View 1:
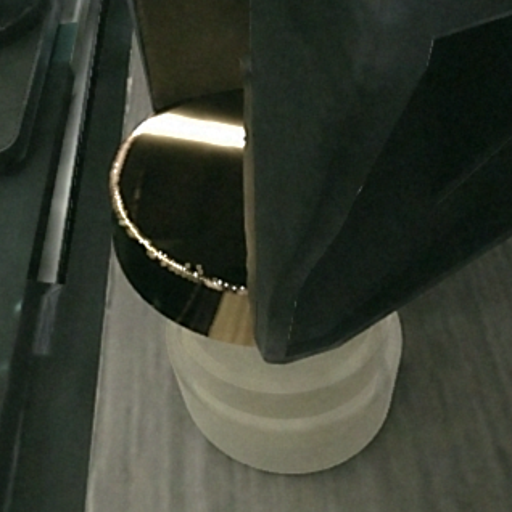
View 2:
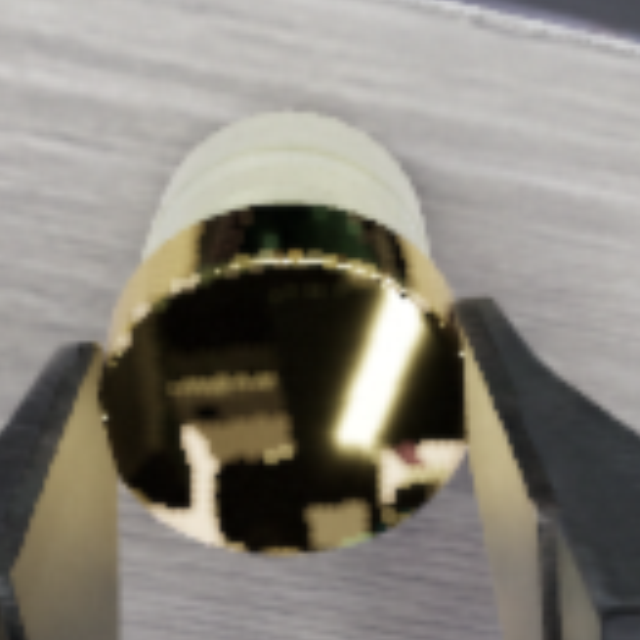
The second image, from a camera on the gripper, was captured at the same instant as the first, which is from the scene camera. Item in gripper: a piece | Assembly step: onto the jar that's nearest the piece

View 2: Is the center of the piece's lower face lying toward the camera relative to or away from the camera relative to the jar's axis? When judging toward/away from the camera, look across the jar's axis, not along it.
Toward

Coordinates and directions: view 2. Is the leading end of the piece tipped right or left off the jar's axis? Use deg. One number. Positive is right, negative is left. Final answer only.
-3

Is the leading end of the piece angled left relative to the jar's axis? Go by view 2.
Yes

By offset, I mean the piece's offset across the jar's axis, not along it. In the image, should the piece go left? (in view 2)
Yes

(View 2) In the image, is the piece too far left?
No

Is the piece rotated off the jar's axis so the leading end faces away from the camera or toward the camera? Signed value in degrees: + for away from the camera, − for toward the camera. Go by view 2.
-11

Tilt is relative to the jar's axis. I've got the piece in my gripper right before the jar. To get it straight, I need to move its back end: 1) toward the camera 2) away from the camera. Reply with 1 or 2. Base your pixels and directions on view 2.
1
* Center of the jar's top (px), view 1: (274, 294)
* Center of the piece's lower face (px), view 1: (250, 231)
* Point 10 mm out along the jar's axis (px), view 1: (272, 269)
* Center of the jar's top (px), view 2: (284, 317)
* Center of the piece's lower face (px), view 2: (287, 355)
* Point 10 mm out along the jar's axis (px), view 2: (283, 341)
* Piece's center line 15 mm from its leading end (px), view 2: (288, 416)
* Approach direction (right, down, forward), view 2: [-0.05, -0.32, 0.94]
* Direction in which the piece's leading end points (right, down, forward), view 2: [-0.08, -0.50, 0.86]
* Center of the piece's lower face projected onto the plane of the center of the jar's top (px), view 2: (291, 298)
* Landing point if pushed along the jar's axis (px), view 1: (257, 293)

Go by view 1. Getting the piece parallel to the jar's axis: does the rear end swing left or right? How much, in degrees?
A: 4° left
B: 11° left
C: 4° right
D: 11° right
B

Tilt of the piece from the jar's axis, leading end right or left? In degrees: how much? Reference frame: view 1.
Left, 11°

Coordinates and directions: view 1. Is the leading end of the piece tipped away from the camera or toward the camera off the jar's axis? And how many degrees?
Toward, 4°

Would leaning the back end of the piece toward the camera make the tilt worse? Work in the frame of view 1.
No
